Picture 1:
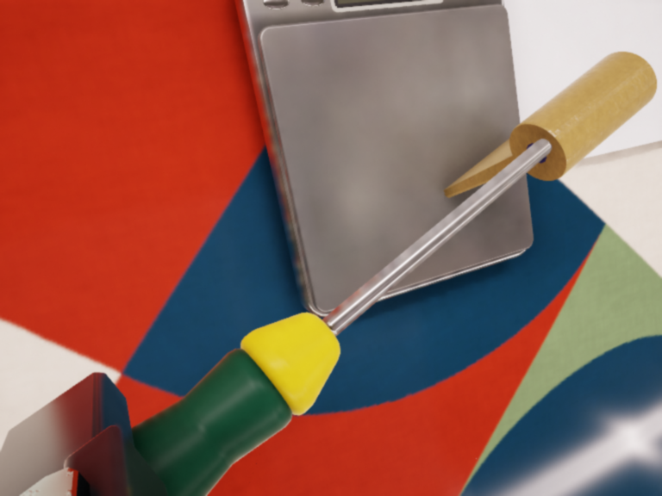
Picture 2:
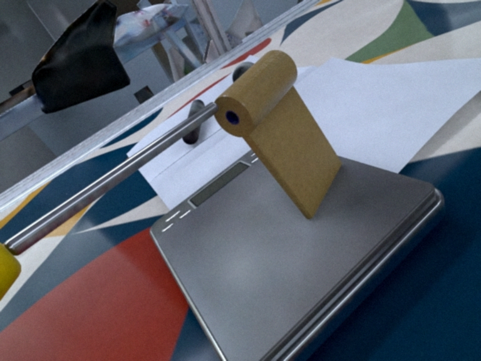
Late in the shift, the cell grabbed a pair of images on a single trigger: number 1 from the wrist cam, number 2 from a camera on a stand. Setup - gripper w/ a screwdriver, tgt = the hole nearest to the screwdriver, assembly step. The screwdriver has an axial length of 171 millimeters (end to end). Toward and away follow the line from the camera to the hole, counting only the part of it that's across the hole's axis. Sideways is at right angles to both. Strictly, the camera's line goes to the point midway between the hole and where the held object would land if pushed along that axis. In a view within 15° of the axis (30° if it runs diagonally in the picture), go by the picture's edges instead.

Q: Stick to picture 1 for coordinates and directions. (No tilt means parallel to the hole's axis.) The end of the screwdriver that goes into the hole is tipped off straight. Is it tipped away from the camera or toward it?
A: away
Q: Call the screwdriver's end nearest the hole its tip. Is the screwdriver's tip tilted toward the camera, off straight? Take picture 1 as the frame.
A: No.
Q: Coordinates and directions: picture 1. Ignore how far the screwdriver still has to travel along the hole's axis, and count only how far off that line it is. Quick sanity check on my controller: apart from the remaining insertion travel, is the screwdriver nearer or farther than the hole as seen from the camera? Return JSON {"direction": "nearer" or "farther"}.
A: {"direction": "nearer"}
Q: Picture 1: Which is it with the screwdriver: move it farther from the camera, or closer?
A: Move it farther from the camera, 7.3 mm.
